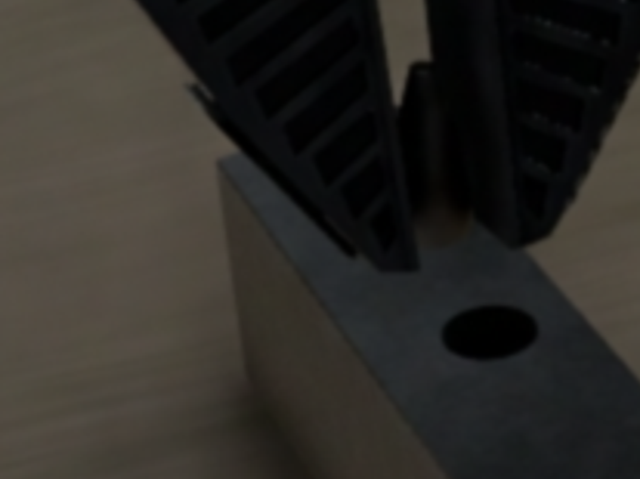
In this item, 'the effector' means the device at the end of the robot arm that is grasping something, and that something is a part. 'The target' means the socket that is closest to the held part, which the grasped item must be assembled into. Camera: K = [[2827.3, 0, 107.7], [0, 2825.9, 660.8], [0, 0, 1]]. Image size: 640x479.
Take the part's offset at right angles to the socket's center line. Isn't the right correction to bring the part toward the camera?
No
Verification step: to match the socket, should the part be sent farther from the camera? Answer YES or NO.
YES
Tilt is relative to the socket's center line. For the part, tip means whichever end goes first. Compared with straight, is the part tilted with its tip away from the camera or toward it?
It's tilted with its tip away from the camera.
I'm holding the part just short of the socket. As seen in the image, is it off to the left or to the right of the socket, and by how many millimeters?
To the left, 6 mm
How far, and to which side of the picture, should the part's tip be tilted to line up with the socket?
1.8° to the right
